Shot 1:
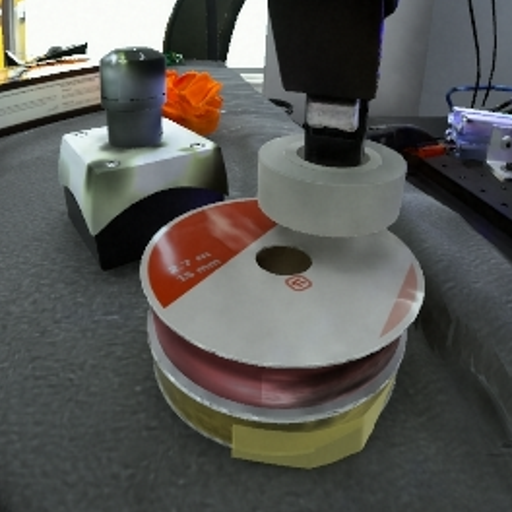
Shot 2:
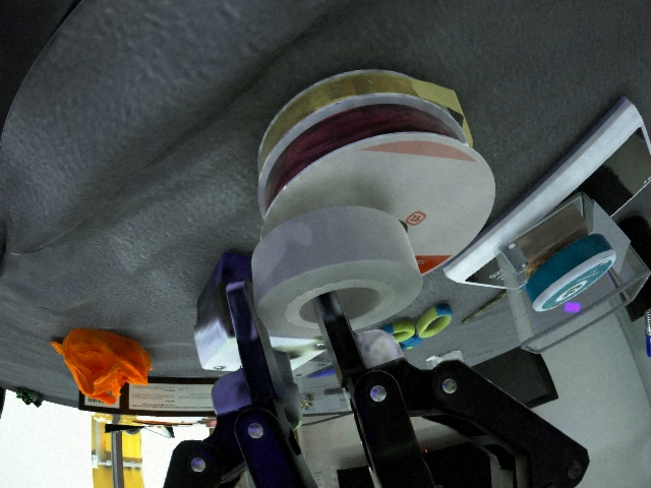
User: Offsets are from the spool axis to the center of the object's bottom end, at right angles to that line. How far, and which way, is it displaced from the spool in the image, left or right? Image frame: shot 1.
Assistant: 14 mm right
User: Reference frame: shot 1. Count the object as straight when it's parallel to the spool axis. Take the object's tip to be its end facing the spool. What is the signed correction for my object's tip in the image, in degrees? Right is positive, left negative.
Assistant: -2°
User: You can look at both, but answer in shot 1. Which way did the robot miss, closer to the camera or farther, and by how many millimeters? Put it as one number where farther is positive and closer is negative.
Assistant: +23 mm
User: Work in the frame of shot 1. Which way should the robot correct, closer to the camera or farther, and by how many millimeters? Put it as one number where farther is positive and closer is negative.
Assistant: -23 mm
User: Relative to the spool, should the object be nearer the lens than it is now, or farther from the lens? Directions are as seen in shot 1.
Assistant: Nearer
